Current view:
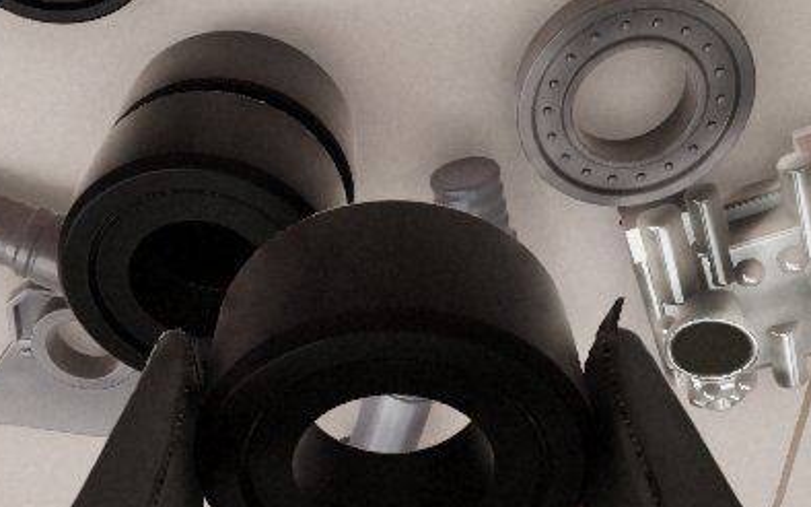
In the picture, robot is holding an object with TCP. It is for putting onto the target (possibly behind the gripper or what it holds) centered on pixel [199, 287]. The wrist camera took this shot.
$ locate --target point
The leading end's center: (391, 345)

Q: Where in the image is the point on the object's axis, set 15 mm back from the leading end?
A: (392, 426)

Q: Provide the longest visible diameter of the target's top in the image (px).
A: 284

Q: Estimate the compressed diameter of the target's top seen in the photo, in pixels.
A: 222

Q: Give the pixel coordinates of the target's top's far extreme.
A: (194, 392)

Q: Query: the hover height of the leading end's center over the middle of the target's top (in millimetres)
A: 22

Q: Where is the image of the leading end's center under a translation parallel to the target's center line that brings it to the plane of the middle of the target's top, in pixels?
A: (388, 248)

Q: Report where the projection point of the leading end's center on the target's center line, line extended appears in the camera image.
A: (175, 385)

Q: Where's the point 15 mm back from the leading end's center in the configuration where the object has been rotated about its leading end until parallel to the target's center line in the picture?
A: (392, 427)

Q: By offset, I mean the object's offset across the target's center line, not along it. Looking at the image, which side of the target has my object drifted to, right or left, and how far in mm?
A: Right, 28 mm

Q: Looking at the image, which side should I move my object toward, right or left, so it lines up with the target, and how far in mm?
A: Left, 28 mm

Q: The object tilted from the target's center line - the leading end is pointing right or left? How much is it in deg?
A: 0°

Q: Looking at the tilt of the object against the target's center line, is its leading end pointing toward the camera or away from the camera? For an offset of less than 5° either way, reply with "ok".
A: ok

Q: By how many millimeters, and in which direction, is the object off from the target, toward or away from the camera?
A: 11 mm toward the camera
